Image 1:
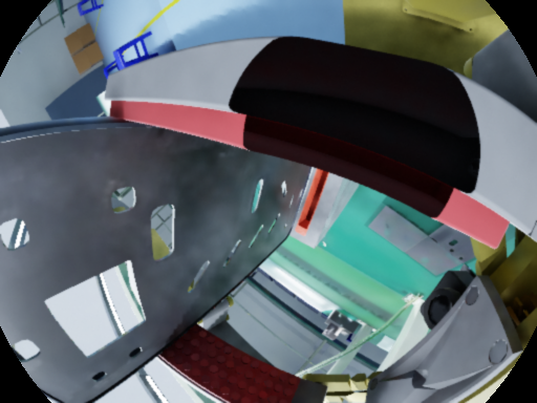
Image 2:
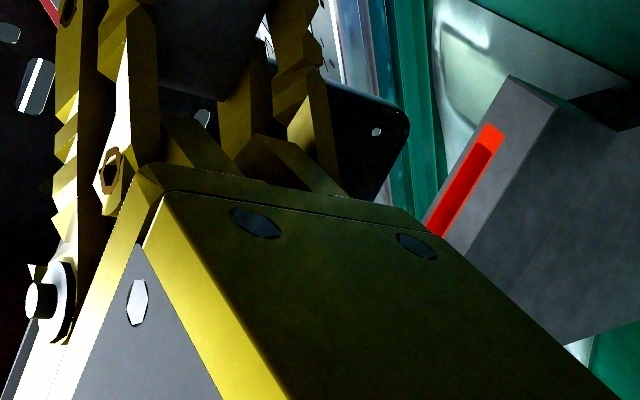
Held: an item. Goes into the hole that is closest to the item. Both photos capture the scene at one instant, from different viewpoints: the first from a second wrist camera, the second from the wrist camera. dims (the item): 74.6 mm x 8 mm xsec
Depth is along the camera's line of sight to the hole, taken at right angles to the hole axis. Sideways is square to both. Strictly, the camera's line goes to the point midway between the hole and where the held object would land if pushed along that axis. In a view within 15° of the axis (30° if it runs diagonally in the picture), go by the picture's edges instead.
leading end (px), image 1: (299, 190)
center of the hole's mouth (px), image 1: (316, 189)
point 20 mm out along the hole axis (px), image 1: (308, 192)
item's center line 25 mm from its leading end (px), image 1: (286, 197)
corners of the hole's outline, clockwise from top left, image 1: (326, 144), (336, 148), (306, 229), (297, 224)
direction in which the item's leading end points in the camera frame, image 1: [0.45, -0.23, 0.86]
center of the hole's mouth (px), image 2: (430, 236)
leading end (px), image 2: (362, 207)
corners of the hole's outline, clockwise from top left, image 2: (477, 140), (492, 153), (387, 325), (376, 309)
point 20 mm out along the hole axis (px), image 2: (388, 225)
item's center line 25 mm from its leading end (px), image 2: (304, 193)
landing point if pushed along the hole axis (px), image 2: (428, 224)
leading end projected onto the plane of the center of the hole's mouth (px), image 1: (313, 184)
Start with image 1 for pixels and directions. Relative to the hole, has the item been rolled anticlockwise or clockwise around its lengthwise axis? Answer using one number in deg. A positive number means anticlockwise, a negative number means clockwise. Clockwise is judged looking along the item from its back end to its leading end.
2
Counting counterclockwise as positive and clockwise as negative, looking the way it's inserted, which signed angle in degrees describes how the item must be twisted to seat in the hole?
-2°
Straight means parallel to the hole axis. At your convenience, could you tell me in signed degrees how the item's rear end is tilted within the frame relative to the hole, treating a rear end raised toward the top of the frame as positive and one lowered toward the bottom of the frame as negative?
-3°
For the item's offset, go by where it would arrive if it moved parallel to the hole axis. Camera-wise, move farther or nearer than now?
Nearer
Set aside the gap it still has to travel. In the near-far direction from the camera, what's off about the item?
It's too far from the camera.
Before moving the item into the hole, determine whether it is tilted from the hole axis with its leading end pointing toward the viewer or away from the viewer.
away
